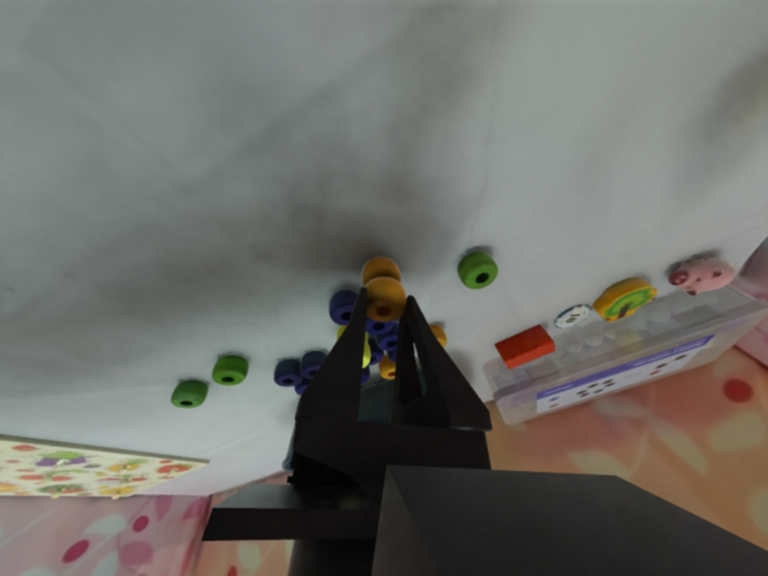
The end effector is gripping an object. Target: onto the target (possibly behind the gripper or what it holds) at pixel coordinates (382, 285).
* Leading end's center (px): [384, 289]
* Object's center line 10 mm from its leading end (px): [383, 300]
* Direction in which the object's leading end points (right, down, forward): [0.01, -0.75, 0.66]
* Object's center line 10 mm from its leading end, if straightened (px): [386, 299]
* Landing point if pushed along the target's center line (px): [382, 280]
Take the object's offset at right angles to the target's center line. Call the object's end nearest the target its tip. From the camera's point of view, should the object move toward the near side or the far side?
Toward the far side.
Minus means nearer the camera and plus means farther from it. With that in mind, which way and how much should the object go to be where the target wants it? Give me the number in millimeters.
+4.5 mm
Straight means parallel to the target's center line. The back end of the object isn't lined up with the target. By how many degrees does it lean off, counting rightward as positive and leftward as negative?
-11°
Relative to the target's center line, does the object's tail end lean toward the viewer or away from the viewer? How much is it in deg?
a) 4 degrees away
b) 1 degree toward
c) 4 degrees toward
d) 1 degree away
a
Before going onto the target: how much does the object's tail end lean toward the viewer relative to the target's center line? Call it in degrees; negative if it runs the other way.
-4
